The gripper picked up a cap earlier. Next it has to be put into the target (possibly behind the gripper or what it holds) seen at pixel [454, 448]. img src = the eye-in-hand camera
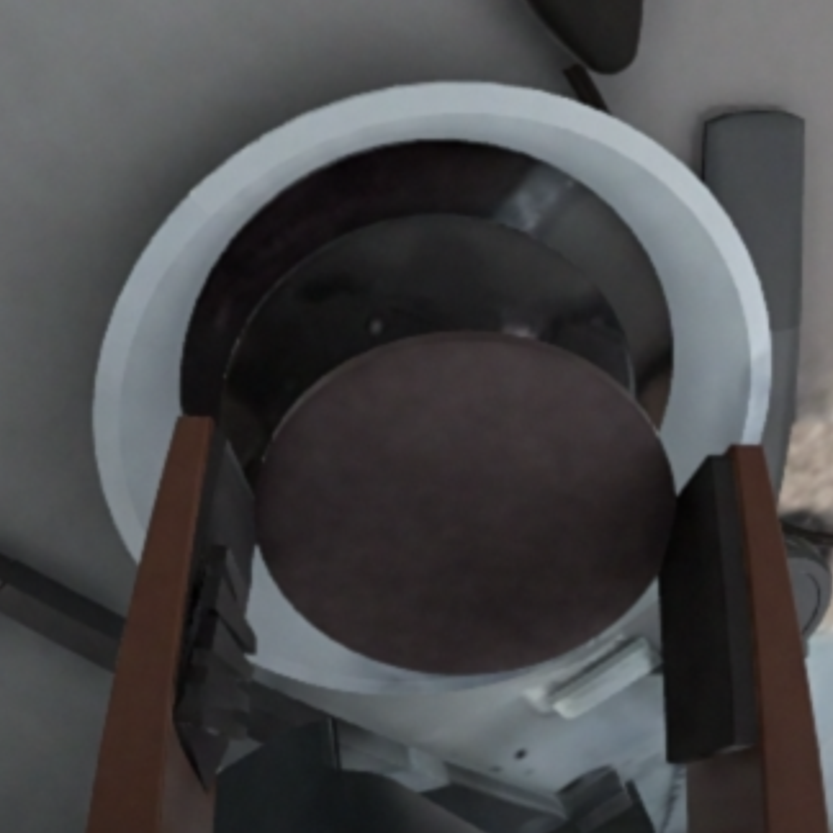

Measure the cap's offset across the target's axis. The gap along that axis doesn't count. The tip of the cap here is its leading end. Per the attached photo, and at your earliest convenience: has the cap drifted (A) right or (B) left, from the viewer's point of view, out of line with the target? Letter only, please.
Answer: B
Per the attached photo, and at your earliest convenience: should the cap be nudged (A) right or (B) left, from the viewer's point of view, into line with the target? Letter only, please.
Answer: A
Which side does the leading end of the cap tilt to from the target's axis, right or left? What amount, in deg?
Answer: 10.4° right
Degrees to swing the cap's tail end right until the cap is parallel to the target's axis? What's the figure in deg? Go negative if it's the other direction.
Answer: 10.4
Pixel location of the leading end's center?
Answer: (465, 516)
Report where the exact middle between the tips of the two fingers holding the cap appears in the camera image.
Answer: (468, 482)
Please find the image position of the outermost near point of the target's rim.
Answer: (343, 132)
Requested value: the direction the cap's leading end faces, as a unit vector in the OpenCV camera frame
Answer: [-0.02, -0.51, 0.86]
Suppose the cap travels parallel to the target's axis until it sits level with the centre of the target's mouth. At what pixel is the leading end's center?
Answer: (442, 450)
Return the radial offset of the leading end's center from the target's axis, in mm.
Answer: 1.9
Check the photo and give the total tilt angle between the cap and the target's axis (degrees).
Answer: 10.4
